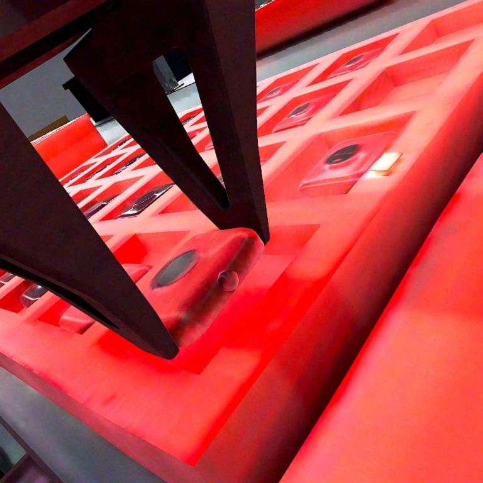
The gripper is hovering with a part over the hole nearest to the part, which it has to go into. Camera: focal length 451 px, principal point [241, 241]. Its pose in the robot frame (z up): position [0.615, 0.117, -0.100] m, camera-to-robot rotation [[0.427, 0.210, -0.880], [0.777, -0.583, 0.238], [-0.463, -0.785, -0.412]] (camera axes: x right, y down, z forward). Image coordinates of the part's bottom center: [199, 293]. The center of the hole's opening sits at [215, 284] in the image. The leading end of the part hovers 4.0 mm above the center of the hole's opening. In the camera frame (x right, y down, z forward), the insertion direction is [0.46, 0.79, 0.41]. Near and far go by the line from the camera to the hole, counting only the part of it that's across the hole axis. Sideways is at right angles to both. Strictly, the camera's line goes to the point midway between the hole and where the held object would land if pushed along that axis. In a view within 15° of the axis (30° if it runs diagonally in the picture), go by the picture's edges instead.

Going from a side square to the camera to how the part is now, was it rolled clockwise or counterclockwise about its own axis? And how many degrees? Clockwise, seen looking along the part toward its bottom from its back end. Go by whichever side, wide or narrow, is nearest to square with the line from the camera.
counterclockwise, 26°
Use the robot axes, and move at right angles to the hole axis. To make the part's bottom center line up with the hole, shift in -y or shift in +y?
+y
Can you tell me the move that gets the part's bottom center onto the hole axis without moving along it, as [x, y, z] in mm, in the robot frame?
[-5.9, 6.1, 0.0]
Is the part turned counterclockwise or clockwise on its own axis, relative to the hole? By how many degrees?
counterclockwise, 1°
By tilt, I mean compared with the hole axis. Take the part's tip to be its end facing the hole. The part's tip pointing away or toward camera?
toward
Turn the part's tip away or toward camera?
away
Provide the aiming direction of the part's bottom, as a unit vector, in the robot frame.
[0.05, 0.08, -1.00]
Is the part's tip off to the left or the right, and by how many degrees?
The right, 5°
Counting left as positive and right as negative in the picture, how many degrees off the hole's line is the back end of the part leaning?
5°
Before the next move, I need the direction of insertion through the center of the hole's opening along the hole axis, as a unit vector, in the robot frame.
[0.00, 0.00, -1.00]
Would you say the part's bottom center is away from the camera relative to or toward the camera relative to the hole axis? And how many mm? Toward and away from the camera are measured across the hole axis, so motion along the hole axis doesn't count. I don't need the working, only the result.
toward, 6.6 mm
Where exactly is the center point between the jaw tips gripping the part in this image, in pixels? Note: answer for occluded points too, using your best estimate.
[212, 293]
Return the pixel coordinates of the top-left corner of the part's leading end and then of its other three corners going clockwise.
[206, 250], [274, 242], [191, 354], [127, 341]
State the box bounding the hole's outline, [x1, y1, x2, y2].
[109, 223, 322, 376]
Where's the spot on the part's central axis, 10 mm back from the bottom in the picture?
[179, 268]
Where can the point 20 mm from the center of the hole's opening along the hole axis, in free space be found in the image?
[182, 234]
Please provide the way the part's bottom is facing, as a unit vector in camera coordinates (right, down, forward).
[0.54, 0.74, 0.39]
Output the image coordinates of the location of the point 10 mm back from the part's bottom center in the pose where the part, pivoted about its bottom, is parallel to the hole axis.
[182, 267]
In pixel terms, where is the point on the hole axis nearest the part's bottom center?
[208, 275]
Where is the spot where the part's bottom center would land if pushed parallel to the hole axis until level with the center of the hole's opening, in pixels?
[206, 302]
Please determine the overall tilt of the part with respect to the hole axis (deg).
5°
